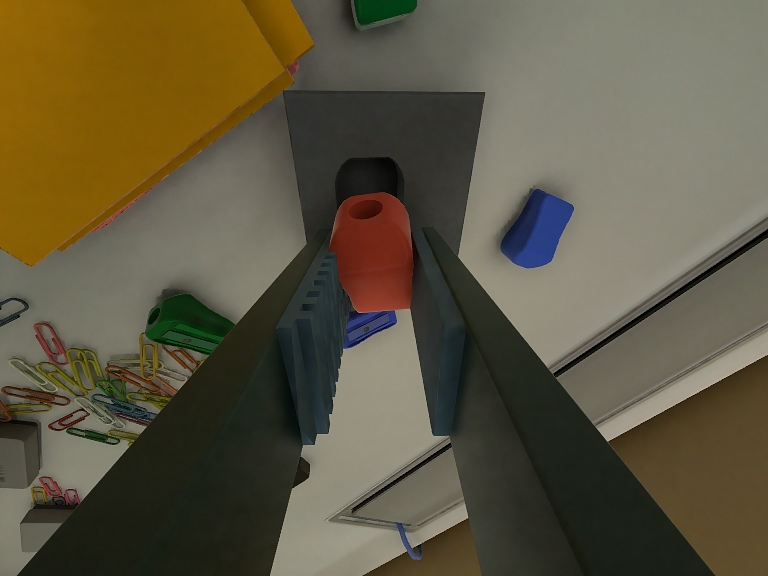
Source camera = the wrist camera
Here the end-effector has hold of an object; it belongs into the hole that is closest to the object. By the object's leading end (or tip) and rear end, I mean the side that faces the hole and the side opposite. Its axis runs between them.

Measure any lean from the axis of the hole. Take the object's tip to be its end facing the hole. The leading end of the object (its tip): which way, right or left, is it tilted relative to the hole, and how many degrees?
Right, 12.5°
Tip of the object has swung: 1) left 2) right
2
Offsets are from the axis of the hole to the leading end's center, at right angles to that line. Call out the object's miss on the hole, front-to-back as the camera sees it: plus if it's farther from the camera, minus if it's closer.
+2.9 mm
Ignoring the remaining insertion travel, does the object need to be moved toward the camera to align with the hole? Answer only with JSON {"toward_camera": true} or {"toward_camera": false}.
{"toward_camera": true}
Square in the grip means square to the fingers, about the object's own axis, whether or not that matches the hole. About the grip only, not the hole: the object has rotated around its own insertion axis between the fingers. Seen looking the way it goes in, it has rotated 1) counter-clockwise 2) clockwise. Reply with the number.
1
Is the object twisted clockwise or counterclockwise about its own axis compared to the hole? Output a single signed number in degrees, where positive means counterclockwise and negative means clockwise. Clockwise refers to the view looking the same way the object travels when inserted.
9.8
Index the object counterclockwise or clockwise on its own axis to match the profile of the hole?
Clockwise
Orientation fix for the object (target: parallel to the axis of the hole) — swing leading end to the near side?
No
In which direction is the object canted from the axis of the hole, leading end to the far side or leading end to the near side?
Near side
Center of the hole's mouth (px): [370, 218]
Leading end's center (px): [378, 248]
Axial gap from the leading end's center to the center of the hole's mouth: 17.0 mm
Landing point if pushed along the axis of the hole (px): [371, 226]
